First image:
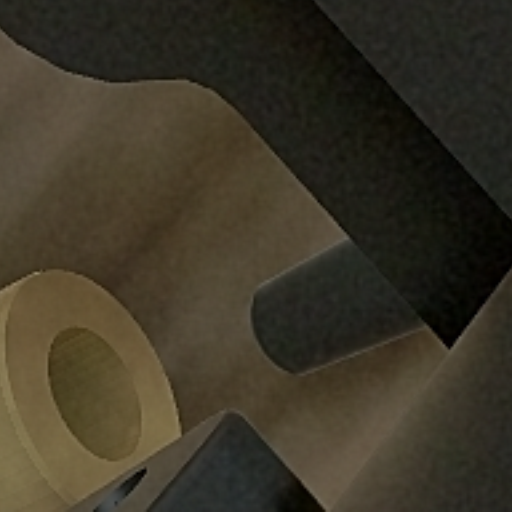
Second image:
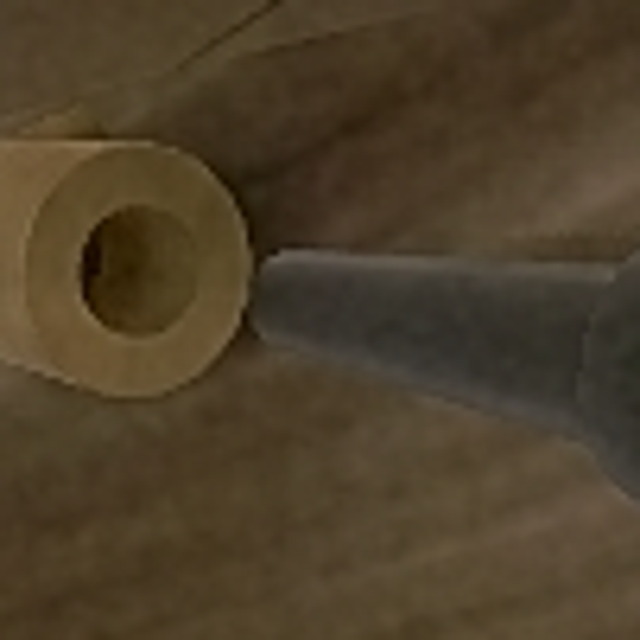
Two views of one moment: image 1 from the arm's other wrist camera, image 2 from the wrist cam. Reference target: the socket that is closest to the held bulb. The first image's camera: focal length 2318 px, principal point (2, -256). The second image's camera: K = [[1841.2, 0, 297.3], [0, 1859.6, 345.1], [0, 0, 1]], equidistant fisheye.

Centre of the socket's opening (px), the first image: (95, 393)
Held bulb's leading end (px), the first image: (271, 334)
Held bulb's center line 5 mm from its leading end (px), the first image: (331, 306)
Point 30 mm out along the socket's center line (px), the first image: (447, 218)
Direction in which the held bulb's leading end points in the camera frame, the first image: [-0.76, 0.49, 0.43]
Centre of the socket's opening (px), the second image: (139, 271)
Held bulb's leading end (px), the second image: (282, 299)
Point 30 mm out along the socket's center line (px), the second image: (352, 308)
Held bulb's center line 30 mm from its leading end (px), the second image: (578, 347)
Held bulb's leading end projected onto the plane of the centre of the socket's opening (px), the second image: (206, 285)
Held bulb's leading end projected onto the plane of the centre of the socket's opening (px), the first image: (144, 396)
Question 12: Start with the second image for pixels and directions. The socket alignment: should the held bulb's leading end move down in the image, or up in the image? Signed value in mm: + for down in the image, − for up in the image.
-0.2
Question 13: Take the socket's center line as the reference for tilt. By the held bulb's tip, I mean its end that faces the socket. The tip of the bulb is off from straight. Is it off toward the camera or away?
toward
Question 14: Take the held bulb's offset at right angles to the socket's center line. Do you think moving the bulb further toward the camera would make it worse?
No
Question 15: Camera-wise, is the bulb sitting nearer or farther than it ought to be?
farther
